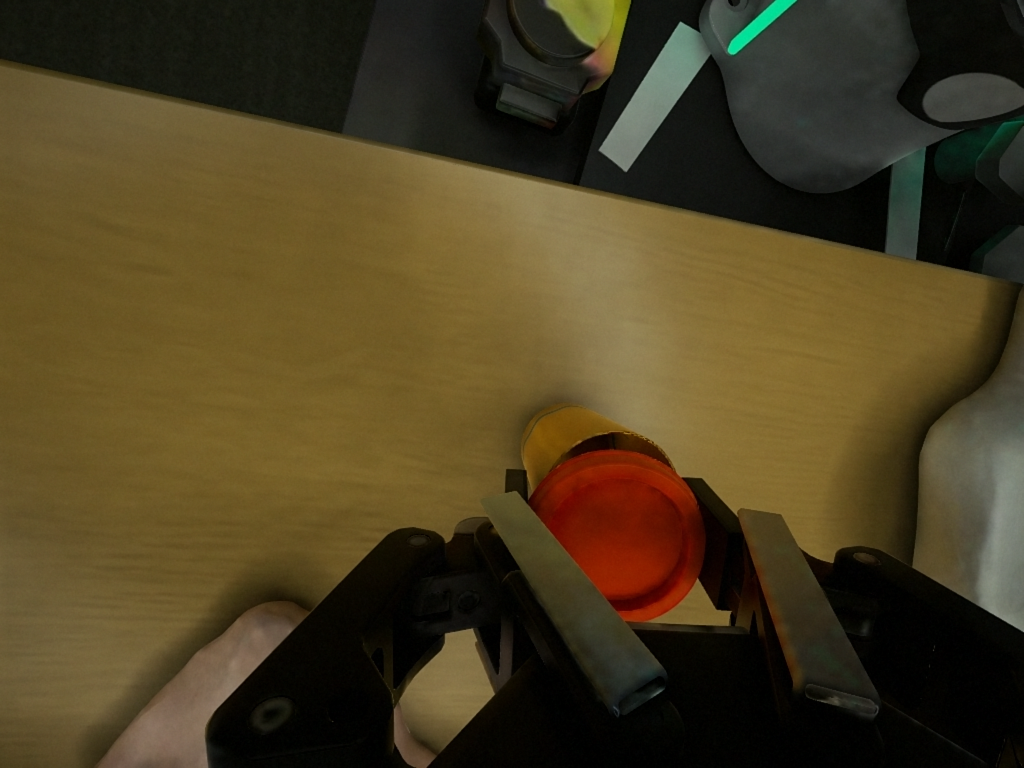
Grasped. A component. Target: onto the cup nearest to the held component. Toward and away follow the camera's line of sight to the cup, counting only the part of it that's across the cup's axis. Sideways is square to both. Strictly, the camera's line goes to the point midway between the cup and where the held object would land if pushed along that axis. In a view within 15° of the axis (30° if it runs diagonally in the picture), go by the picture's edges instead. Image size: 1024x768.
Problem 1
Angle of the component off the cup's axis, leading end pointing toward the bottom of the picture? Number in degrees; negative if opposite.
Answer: -10

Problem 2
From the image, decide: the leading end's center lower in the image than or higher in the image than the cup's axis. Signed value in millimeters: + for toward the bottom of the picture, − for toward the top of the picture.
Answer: 8

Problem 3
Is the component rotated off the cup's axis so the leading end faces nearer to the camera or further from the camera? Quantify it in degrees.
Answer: 6 deg further

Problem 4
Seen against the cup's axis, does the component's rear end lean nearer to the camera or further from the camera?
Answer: nearer
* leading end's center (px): (611, 534)
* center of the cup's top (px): (613, 501)
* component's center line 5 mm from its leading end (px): (614, 543)
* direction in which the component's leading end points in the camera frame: [-0.03, -0.19, 0.98]
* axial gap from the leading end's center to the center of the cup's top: 7 mm
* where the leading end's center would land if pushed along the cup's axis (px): (601, 524)
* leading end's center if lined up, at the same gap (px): (623, 510)
